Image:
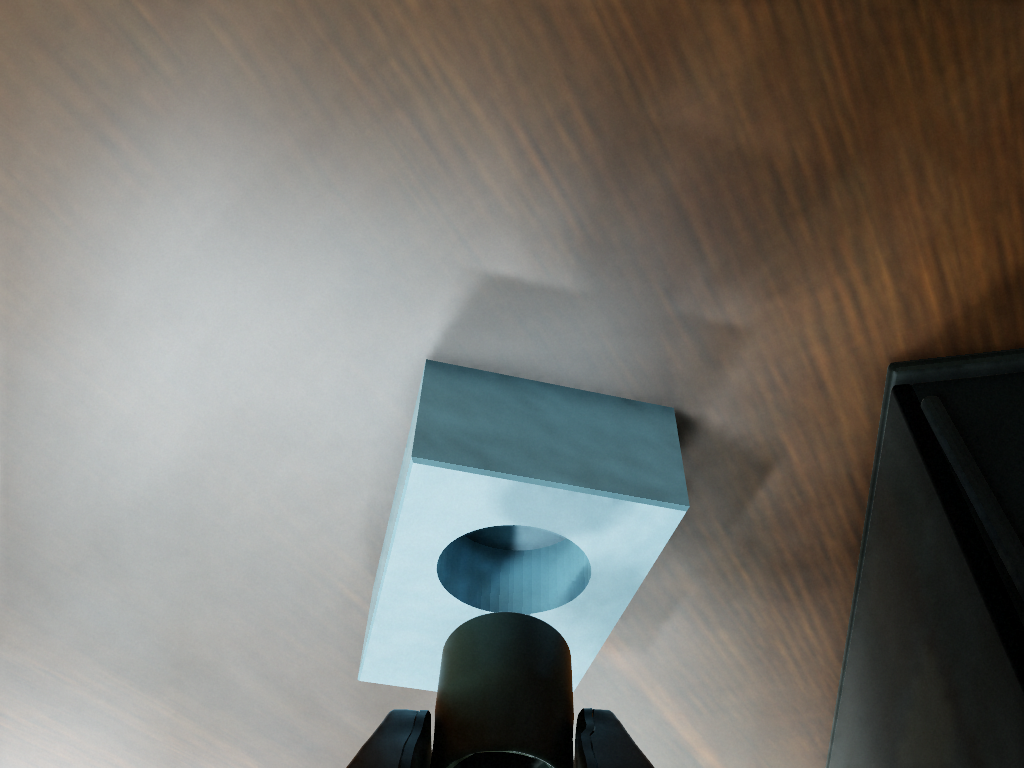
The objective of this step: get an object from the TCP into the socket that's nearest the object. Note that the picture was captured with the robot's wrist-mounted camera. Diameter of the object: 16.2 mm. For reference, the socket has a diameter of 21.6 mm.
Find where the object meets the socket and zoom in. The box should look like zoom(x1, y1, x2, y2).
zoom(310, 378, 700, 768)
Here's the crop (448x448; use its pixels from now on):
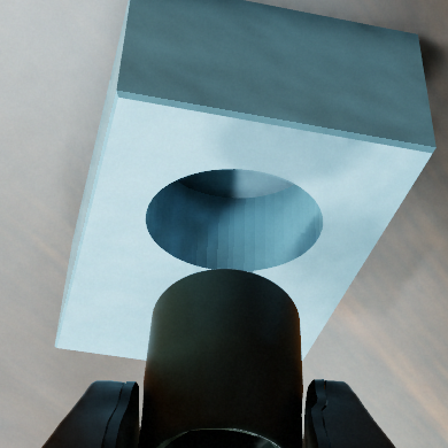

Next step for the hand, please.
Swing the object's tail end 15.2° away from the camera, pivoting on its leading end. Shift the object 2.4 mm away from the camera. Then push it straight in.
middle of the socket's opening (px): [234, 223]
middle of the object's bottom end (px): [225, 320]
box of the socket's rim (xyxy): [145, 168, 322, 271]
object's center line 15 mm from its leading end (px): [221, 440]
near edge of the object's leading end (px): [227, 264]
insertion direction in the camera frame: [0.03, -0.69, 0.73]
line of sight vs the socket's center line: 56.0°
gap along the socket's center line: 14.1 mm
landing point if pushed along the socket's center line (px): [229, 211]
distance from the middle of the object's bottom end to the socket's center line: 2.5 mm
